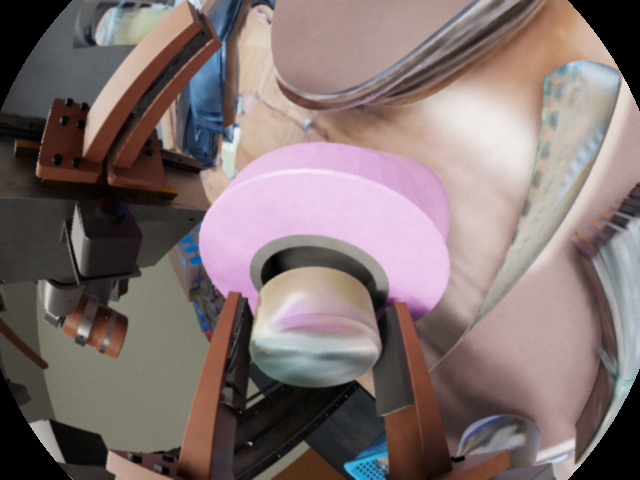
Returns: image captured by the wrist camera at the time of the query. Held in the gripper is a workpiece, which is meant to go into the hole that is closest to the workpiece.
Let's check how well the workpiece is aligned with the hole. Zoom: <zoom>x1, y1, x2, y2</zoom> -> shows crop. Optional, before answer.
<zoom>170, 200, 400, 430</zoom>
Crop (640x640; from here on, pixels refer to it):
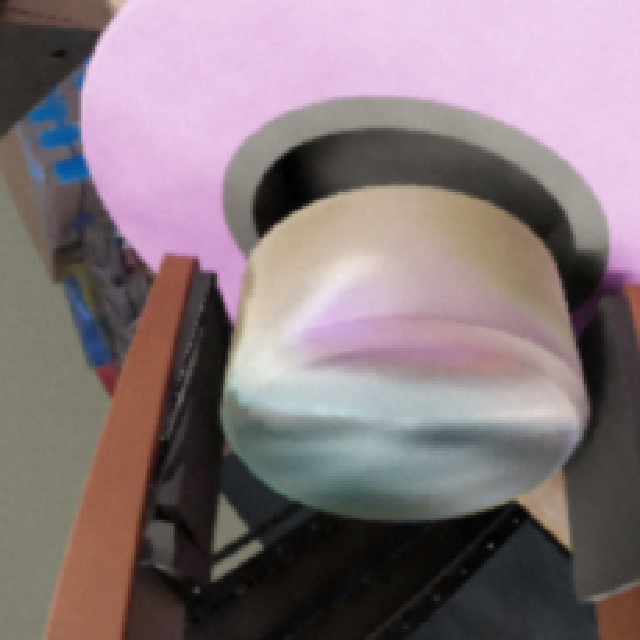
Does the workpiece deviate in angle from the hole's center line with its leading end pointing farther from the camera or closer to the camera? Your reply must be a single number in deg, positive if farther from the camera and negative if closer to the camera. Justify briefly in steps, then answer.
If it were straight, the workpiece would be seen about 61° from end-on
It's seen about 49° from end-on
Its rear end leans 61 - 49 = 12° closer to the camera, so its leading end points farther from the camera
=> 12
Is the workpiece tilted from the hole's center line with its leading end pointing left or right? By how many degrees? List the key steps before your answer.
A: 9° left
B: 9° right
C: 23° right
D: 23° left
Leading end at (401, 317)
20 mm back along its center line: (404, 435)
If it were straight, that would be at (377, 445)
The difference has a component of 24.1 px right
At about 7.9 px/mm, that's 24.1 / 7.9 = 3.1 mm
Its rear end leans asin(3.1 / 20) = 9° that way, so its leading end points left
=> A
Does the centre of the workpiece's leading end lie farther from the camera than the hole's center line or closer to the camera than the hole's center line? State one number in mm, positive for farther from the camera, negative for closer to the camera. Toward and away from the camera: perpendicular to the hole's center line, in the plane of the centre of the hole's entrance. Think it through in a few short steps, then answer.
Leading end at (401, 317), hole at (410, 251)
Gap along the axis ≈ 9.5 mm
Pushed straight in, it lands at (411, 264)
Its miss has a component of 12.7 px farther from the camera
Scale that way ≈ 3.7 px/mm
Offset = 12.7 / 3.7 = 3.4 mm
=> 3.4
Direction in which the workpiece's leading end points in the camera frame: [-0.03, -0.52, 0.85]
